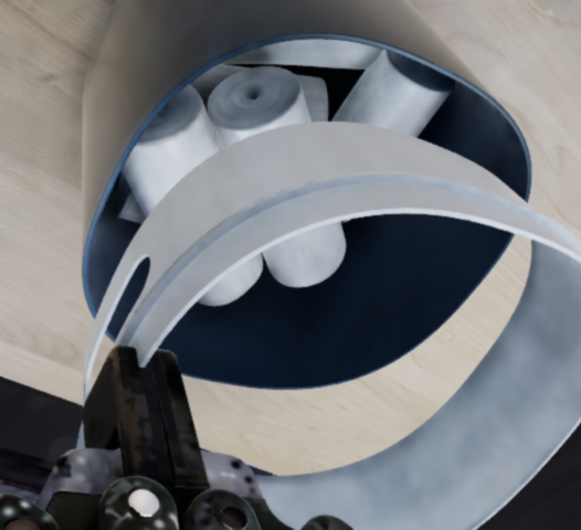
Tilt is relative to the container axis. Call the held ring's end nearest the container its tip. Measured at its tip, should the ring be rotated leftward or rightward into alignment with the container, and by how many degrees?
Rightward, 4°

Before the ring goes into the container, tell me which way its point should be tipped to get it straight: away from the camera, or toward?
Toward

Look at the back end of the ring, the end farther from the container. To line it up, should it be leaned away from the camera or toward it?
Away

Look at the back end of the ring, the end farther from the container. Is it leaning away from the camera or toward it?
Toward it

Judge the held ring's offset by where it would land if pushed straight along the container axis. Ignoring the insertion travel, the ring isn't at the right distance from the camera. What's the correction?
Bring it closer to the camera.

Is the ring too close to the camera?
No.

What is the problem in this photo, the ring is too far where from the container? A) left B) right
A
